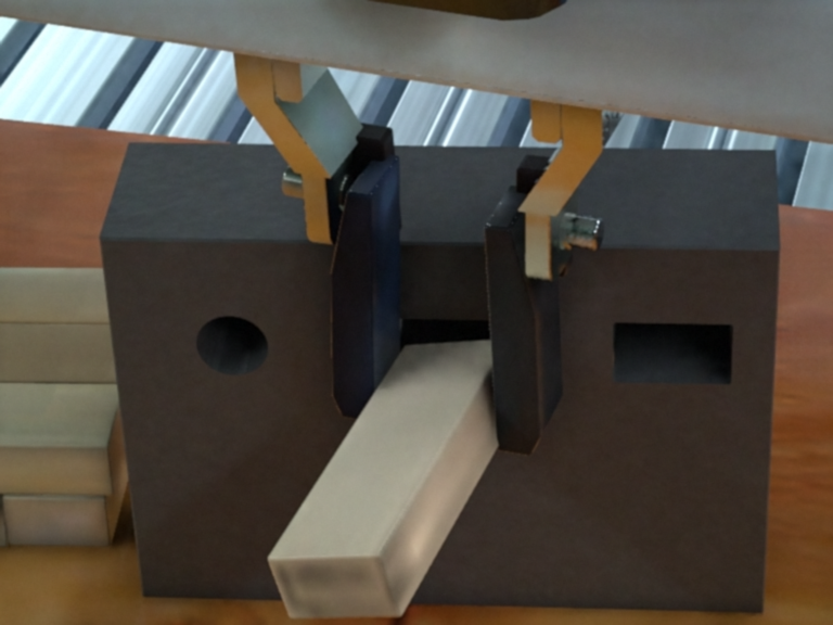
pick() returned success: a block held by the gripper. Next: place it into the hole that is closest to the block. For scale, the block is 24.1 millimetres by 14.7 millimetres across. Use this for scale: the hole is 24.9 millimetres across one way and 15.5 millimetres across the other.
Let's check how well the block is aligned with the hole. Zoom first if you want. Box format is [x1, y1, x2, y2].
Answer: [200, 145, 680, 625]
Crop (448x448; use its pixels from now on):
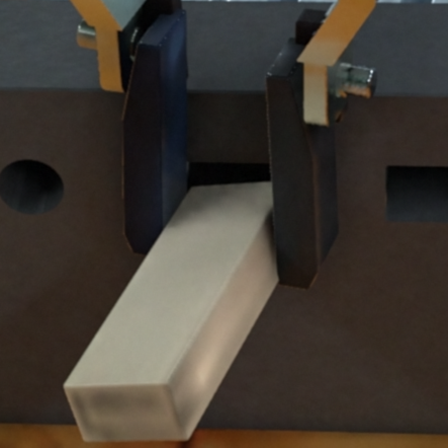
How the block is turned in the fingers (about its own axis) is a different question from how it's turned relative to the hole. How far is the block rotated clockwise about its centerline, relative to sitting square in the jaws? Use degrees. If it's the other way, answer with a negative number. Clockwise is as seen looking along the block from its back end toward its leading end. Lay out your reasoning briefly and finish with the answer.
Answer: Across its leading end, its midline runs from (199, 213) to (297, 207)
Square in the fingers, that would run from (197, 202) to (299, 218)
So it's rolled about 14° counterclockwise
Answer: -14
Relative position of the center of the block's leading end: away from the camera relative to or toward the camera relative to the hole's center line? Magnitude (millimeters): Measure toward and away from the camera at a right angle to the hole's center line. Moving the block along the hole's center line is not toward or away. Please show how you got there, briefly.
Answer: Leading end at (248, 210), hole at (234, 190)
Gap along the axis ≈ 8.5 mm
Pushed straight in, it lands at (250, 188)
Its miss has a component of 4.6 px toward the camera
Scale that way ≈ 3.59 px/mm
Offset = 4.6 / 3.59 = 1.3 mm
Answer: 1.3 mm toward
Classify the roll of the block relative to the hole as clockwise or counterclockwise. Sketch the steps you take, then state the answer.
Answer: Across its leading end, its midline runs from (199, 213) to (297, 207)
Matched to the hole, that would run from (197, 201) to (299, 219)
So it's rolled about 16° counterclockwise
Answer: counterclockwise
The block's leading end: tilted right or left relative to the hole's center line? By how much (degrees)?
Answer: 15° right
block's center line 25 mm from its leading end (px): (209, 273)
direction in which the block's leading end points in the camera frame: [0.34, -0.53, 0.78]
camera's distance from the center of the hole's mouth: 58.9 cm
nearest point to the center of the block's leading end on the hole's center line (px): (231, 213)
